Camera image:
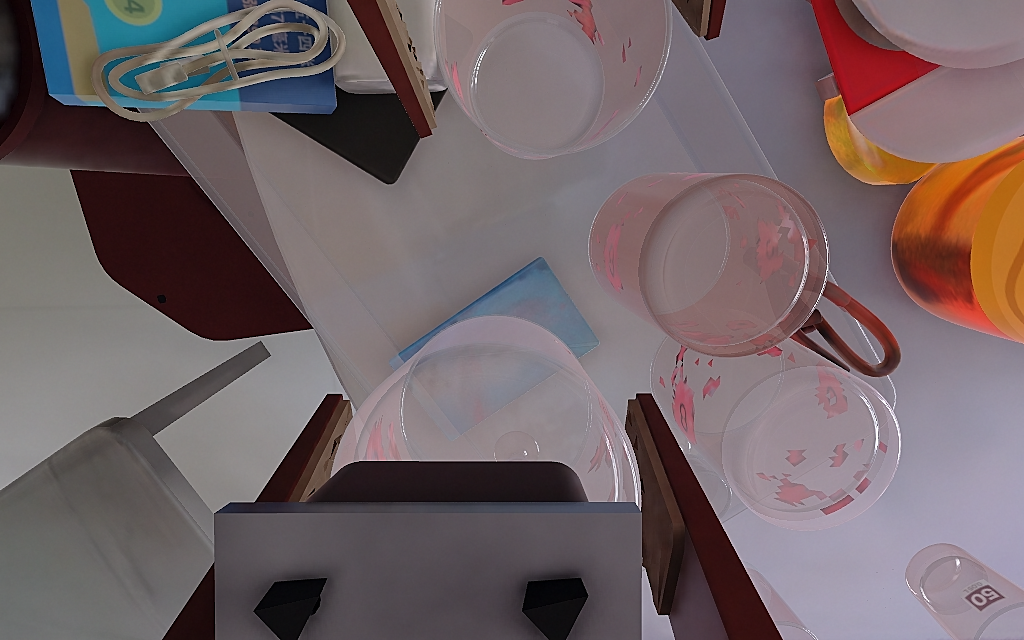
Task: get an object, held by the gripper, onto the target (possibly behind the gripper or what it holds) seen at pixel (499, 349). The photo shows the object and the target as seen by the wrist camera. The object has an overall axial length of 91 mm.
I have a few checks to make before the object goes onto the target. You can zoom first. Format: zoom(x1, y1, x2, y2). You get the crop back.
zoom(300, 210, 720, 630)
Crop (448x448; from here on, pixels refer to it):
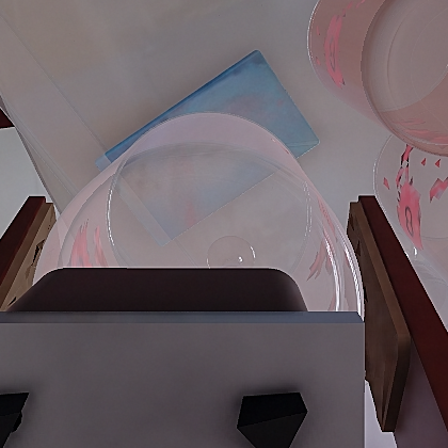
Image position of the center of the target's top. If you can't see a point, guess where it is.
[213, 148]
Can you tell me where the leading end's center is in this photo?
[208, 214]
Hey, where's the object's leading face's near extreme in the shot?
[212, 111]
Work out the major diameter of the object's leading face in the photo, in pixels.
206 px
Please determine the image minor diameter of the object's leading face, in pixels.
204 px
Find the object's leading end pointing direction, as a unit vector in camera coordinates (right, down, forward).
[-0.01, -0.02, 1.00]
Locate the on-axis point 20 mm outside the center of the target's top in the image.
[212, 161]
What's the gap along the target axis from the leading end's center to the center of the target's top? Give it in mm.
78.1 mm
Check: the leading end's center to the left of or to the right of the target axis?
left
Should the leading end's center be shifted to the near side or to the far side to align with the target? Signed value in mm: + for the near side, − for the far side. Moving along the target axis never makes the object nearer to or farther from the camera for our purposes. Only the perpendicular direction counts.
0.4
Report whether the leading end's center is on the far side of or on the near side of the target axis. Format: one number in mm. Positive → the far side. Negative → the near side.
0.4
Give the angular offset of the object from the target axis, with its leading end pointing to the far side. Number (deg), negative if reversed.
11
